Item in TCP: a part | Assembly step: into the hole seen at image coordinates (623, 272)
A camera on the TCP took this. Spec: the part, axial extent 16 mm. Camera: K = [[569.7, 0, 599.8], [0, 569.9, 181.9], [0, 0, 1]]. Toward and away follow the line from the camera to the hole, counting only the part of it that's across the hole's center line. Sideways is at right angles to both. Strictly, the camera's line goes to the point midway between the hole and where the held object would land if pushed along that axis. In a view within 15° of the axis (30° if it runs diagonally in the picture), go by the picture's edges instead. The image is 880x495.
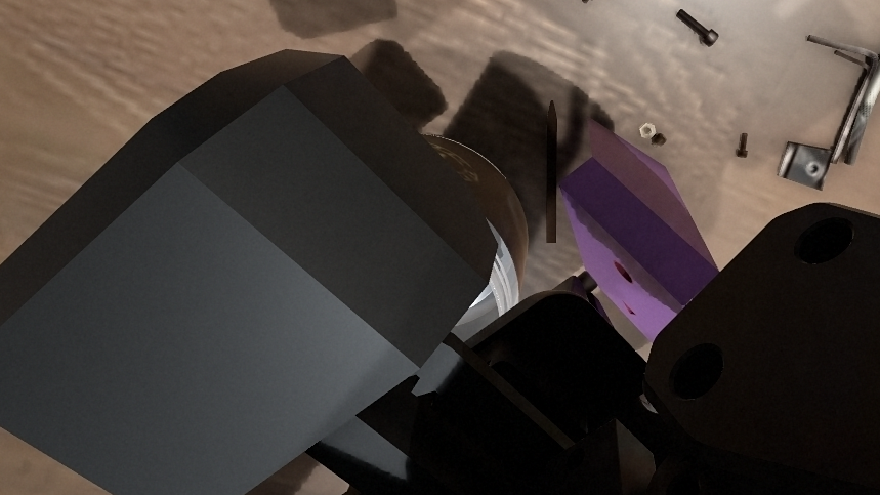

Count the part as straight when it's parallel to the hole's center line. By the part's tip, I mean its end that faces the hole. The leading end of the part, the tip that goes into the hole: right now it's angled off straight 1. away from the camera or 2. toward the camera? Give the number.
2
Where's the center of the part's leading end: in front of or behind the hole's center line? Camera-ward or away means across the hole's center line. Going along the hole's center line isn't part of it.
In front
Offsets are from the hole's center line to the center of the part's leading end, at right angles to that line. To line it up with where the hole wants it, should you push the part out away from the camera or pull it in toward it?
Push out
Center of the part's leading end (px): (592, 277)
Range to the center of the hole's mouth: 20.4 cm
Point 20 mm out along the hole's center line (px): (580, 309)
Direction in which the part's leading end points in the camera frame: [0.77, -0.64, 0.07]
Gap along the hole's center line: 12.3 mm
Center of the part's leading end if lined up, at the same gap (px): (597, 295)
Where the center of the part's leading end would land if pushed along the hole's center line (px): (620, 253)
